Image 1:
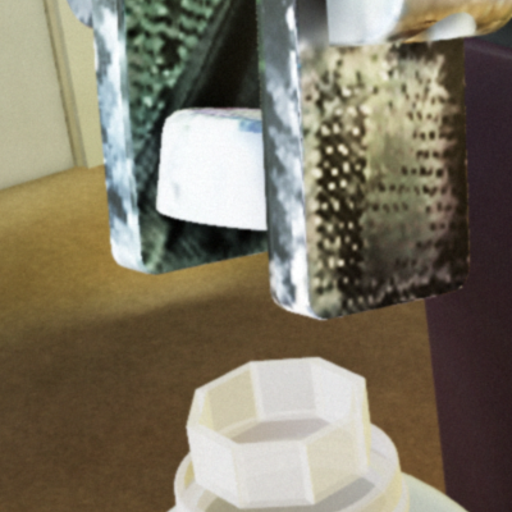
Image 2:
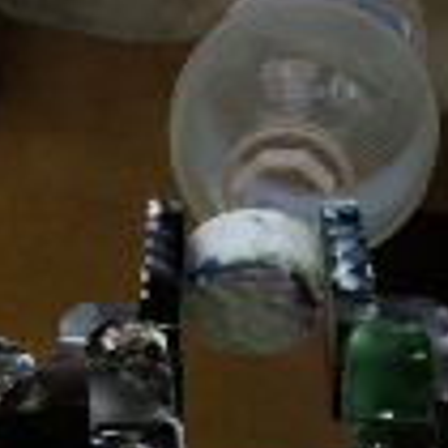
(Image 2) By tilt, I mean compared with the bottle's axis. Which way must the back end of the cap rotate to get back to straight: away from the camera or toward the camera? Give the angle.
Toward the camera, 17°
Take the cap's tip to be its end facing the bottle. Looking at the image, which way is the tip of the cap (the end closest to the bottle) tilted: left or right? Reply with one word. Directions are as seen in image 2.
left
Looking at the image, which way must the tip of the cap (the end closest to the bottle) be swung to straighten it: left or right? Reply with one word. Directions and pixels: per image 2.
right
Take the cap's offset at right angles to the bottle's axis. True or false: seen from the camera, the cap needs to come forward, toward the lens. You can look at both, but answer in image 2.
True
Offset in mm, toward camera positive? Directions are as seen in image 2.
-2.7 mm
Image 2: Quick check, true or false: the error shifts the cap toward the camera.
False
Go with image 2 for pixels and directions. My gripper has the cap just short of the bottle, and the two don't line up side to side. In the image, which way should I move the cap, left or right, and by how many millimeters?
Right, 2.0 mm
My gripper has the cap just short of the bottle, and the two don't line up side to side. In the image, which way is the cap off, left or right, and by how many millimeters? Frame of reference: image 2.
Left, 2.0 mm
